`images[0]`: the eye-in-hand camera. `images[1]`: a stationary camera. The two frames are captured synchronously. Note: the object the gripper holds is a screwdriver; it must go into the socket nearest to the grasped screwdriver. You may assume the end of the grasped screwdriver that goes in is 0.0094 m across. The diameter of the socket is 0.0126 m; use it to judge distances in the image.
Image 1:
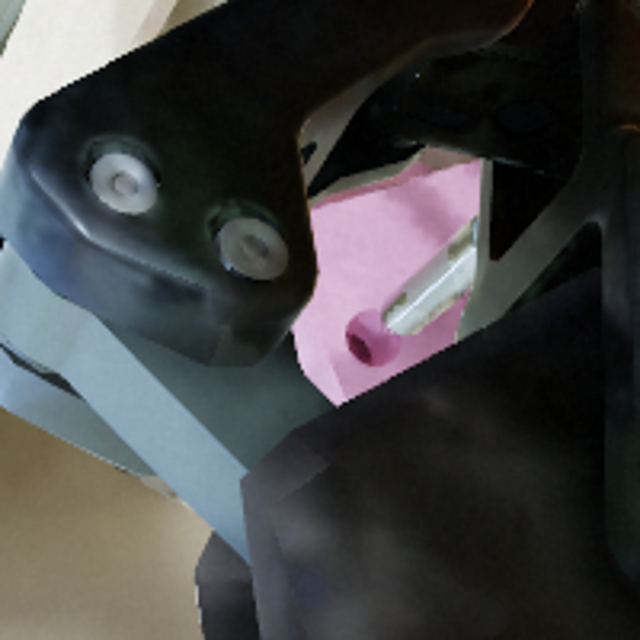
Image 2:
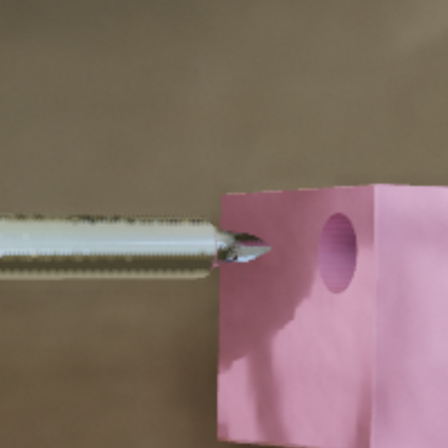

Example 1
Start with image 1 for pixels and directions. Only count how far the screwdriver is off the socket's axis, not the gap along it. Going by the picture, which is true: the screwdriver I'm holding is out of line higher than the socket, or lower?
lower

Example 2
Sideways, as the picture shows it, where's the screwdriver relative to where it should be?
Too far left
